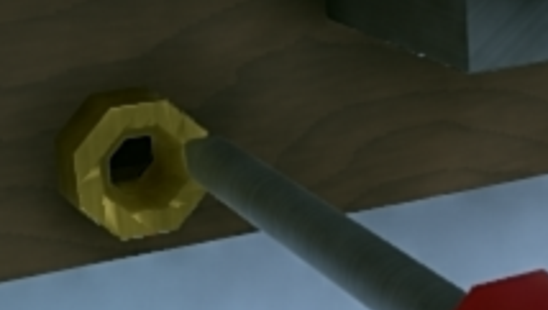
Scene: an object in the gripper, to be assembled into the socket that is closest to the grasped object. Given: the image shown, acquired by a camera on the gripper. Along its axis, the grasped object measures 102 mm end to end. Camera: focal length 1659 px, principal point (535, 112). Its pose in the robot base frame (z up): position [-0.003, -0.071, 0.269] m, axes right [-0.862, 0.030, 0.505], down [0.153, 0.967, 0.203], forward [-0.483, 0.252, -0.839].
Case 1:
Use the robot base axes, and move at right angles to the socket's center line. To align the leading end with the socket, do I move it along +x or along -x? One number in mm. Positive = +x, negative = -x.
+5
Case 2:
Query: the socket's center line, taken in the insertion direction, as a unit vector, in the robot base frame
[0.00, 0.00, -1.00]
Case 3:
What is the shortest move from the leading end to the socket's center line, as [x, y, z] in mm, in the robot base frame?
[5.5, 2.1, 0.0]
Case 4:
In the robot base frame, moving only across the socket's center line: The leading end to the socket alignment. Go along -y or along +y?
+y
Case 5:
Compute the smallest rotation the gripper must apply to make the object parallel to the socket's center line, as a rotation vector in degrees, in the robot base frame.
[1, 0, 0]
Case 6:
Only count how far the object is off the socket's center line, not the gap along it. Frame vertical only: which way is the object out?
Toward the top
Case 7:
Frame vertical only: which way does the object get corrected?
Toward the bottom
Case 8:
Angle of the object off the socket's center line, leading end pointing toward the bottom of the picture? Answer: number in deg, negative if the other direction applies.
-1
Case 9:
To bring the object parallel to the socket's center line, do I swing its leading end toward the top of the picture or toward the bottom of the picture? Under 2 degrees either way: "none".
none
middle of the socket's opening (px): (144, 169)
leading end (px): (191, 146)
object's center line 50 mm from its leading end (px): (375, 273)
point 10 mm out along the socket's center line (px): (172, 190)
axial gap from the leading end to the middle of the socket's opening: 1 mm
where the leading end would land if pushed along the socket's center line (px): (188, 144)
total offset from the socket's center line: 6 mm
